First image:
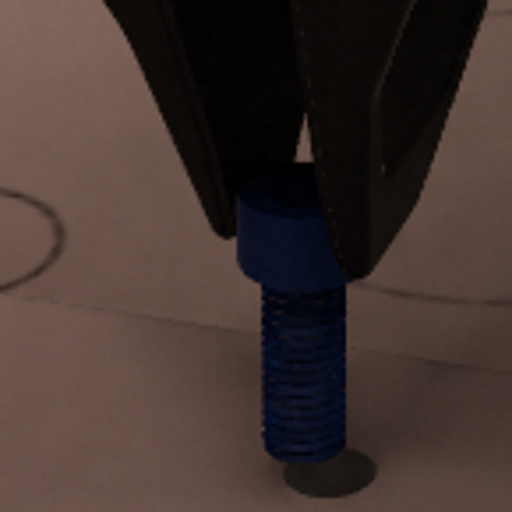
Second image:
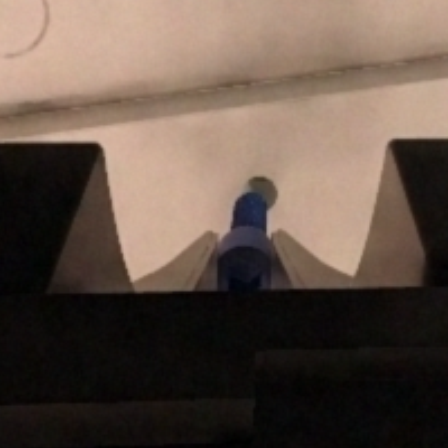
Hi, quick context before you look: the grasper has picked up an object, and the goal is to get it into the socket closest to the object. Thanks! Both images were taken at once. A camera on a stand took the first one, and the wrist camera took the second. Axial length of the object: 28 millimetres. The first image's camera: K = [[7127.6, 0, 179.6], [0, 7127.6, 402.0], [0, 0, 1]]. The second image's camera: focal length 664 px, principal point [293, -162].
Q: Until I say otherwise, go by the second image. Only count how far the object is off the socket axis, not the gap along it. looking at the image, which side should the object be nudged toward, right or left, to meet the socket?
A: right
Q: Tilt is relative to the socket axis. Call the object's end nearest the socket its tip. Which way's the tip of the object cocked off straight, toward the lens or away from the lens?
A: Away
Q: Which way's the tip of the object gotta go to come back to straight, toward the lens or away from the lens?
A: Toward
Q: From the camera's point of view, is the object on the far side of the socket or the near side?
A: The far side
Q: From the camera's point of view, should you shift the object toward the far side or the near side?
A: The near side
